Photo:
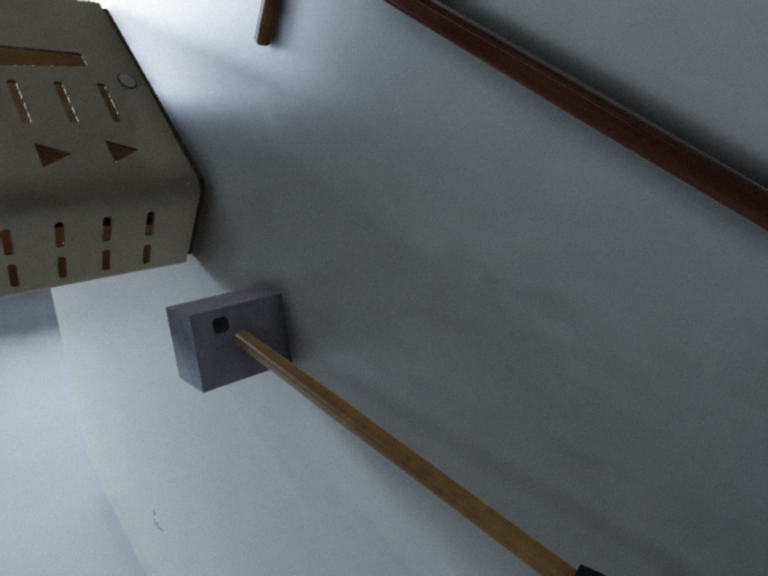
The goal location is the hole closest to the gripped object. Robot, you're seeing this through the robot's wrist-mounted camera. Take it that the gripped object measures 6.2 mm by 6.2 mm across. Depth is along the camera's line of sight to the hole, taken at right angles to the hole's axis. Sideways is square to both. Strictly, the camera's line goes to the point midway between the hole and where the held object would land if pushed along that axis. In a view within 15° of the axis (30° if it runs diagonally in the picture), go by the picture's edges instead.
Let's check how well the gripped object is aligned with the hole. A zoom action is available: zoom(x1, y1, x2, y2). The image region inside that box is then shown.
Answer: zoom(180, 290, 280, 390)
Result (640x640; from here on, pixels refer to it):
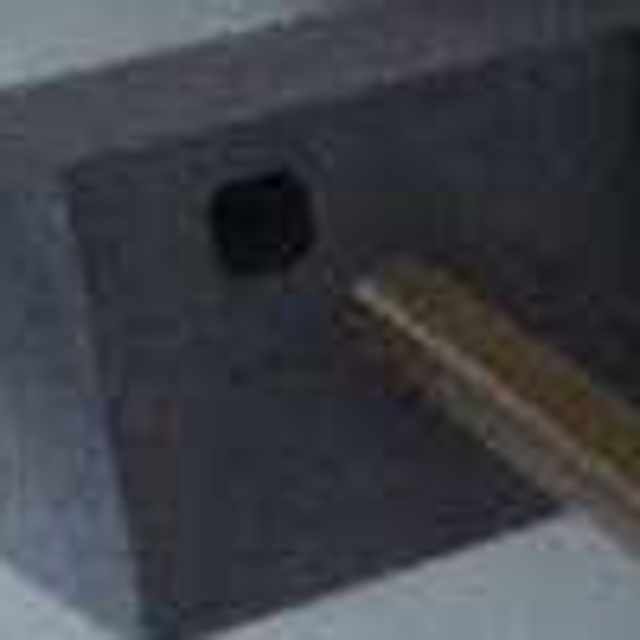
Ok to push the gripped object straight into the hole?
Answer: No. Tilt the gripped object's rear end 7 degrees up in the image and 2 degrees away from the camera, pivoting on its leading end. Roll it 8 degrees clockwise, as seen from its rear end. Move the gripped object 2.0 mm up in the image and 6.1 mm toward the camera. Then push it straight in.
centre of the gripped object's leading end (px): [391, 302]
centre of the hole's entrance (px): [261, 225]
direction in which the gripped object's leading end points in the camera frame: [-0.56, -0.18, 0.81]
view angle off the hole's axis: 24 degrees
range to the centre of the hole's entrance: 26.9 cm
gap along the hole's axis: 12.5 mm
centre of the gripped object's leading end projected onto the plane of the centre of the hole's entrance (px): [322, 275]
